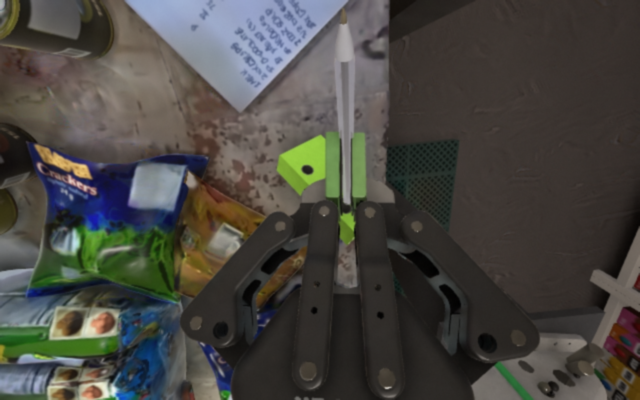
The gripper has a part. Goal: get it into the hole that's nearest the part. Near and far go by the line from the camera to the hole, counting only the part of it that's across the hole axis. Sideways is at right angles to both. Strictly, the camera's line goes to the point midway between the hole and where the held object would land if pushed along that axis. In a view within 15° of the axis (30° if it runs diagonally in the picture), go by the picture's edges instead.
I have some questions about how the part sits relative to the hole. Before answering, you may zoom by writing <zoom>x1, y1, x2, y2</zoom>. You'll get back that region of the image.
<zoom>300, 140, 400, 240</zoom>
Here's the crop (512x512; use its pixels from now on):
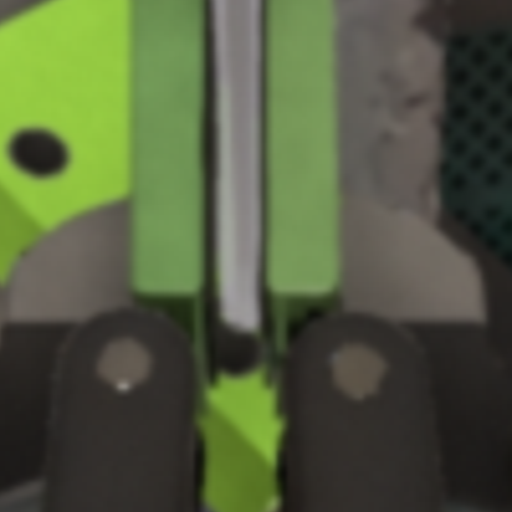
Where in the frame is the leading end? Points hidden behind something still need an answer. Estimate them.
[246, 311]
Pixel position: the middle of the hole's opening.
[231, 348]
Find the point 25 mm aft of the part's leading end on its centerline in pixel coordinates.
[244, 237]
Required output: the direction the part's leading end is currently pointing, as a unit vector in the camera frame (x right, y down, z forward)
[0.11, 0.40, 0.91]
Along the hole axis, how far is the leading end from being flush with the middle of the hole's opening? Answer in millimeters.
1 mm
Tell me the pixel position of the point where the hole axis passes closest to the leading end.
[234, 343]
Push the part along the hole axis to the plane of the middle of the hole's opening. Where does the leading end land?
[243, 315]
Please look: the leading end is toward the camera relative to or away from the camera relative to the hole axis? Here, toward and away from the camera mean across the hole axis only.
away
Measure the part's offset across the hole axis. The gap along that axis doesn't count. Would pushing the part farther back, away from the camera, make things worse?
Yes
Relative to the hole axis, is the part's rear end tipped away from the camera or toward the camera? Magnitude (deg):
19° toward
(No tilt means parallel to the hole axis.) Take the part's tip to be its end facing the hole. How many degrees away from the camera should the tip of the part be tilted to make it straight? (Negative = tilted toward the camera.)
-19°
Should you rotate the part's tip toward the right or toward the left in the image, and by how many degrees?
Toward the left, 12°
